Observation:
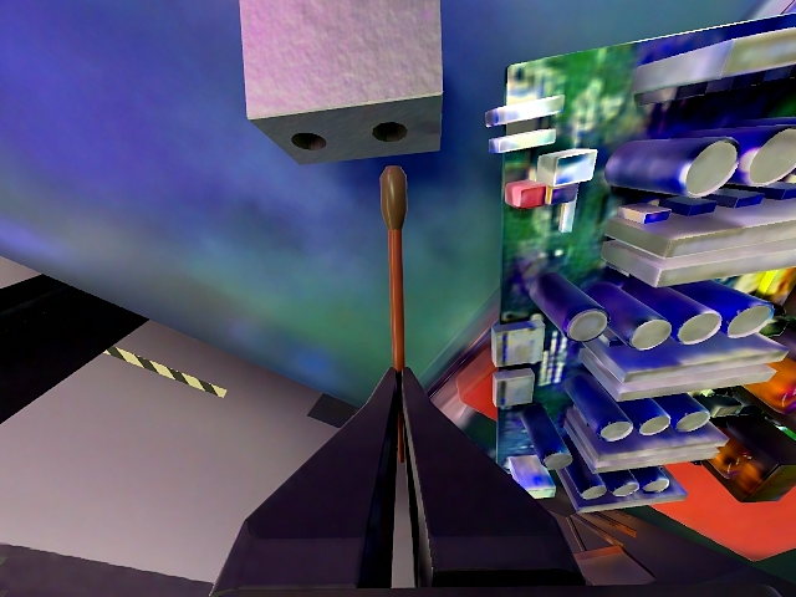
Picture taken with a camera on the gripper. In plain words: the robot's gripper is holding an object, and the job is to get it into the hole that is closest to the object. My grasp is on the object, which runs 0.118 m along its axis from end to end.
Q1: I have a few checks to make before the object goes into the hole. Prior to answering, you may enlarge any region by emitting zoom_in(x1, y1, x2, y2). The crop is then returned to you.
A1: zoom_in(260, 30, 500, 270)
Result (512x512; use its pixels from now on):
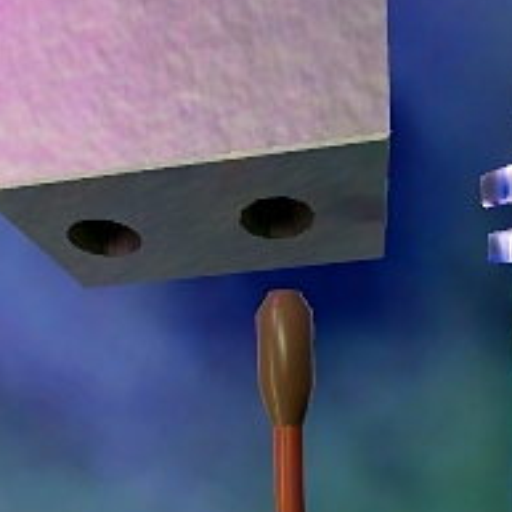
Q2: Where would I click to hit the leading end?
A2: (283, 293)
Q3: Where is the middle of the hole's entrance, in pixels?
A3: (277, 219)
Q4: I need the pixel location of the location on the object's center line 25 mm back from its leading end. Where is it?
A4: (288, 457)
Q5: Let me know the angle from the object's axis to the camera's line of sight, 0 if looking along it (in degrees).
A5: 79 deg
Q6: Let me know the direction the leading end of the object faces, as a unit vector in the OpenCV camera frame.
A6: [-0.03, -0.97, -0.25]
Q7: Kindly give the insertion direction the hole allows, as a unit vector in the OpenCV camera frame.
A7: [-0.04, -1.00, -0.05]
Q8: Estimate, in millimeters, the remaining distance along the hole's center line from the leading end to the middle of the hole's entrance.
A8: 12.4 mm
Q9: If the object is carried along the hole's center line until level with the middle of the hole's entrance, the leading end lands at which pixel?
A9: (280, 210)
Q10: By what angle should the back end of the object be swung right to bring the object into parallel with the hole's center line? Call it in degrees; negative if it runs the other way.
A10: 1
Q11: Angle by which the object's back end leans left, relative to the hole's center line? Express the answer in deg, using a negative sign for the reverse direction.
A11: 1
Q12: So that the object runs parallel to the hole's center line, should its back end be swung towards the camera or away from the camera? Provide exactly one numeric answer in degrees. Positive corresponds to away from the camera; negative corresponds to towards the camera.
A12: -12
